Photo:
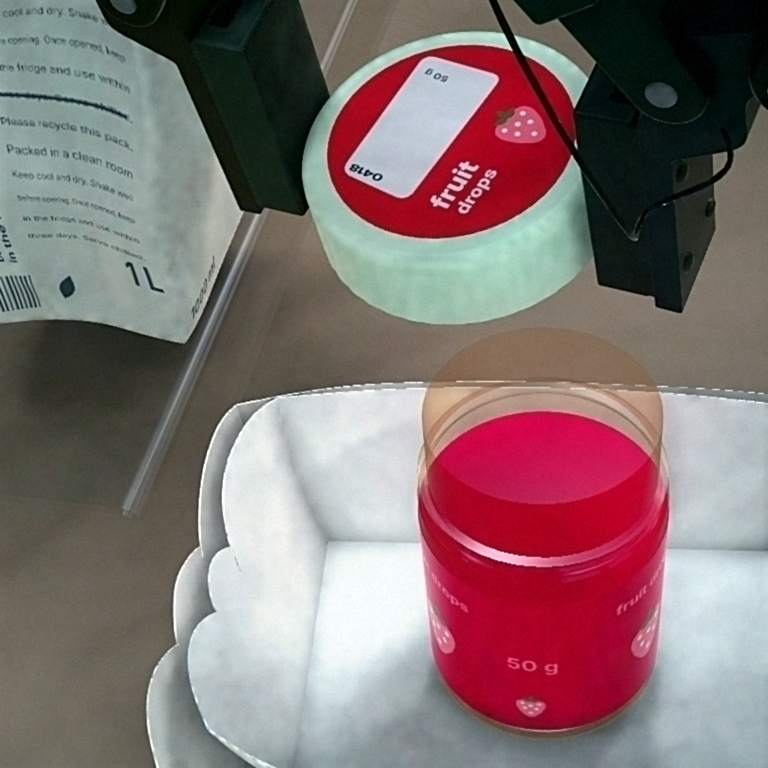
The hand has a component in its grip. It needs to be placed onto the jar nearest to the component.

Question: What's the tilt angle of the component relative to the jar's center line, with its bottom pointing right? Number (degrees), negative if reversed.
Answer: 7

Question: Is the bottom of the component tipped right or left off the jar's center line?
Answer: right

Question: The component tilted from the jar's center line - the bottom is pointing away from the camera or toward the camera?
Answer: away

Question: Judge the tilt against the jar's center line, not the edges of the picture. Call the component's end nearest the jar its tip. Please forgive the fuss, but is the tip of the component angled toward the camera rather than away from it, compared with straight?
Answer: No

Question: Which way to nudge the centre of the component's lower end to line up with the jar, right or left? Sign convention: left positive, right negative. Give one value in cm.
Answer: -1.3

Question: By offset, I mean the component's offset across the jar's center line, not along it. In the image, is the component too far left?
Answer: Yes

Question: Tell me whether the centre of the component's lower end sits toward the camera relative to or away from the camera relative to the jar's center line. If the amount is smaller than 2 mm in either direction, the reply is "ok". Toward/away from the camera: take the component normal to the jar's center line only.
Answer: away

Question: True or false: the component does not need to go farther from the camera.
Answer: True

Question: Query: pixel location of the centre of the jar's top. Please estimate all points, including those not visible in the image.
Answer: (541, 410)

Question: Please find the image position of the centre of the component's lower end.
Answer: (466, 203)

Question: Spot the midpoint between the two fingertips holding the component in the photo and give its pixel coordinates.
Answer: (471, 240)

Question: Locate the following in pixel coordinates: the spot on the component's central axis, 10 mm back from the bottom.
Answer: (457, 168)

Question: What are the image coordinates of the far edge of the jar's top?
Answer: (537, 325)

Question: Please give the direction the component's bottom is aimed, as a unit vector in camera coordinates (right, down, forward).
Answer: [0.20, 0.53, 0.82]

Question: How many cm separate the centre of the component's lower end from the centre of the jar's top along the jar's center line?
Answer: 4.1 cm

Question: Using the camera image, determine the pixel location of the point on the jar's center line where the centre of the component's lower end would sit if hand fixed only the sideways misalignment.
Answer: (541, 255)

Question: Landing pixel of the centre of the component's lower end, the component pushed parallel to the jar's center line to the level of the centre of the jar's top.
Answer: (473, 357)

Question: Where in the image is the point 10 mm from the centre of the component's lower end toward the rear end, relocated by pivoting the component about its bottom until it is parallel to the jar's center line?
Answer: (464, 160)

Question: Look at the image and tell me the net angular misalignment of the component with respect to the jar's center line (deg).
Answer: 13
